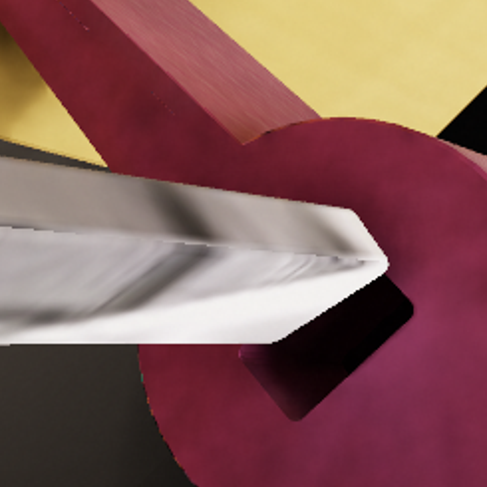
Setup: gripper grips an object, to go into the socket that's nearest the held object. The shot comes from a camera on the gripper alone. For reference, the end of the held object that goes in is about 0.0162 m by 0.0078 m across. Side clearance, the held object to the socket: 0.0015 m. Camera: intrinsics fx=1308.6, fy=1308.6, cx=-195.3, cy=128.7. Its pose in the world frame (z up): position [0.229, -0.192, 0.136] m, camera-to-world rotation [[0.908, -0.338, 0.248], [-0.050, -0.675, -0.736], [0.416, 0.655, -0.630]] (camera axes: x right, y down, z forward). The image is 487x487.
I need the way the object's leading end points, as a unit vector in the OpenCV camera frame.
[0.71, 0.11, 0.69]

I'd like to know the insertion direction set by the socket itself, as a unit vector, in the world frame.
[0.78, -0.63, 0.00]

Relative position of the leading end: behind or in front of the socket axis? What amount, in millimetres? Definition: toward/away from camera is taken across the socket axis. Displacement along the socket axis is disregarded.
0.0 mm

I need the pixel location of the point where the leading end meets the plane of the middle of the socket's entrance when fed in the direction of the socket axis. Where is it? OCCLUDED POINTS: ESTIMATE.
x=329, y=278

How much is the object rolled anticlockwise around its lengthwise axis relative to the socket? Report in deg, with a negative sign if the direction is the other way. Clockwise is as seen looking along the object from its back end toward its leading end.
-10

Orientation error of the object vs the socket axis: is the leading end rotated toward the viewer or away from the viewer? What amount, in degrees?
Away, 3°

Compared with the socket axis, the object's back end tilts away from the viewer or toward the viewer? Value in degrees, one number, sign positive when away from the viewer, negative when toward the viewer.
-3

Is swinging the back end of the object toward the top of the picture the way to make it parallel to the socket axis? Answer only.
Yes

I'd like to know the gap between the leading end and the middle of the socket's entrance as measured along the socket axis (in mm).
2.5 mm

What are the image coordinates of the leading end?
x=318, y=276

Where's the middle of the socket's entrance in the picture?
x=322, y=332

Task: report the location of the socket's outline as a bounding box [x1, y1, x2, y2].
[234, 237, 419, 426]

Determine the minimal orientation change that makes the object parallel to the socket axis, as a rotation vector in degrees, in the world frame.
[-2, -3, 0]

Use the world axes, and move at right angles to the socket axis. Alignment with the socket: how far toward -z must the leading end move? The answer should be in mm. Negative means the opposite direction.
-3.8

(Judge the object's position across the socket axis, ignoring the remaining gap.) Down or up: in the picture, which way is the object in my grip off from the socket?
up

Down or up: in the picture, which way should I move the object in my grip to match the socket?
down
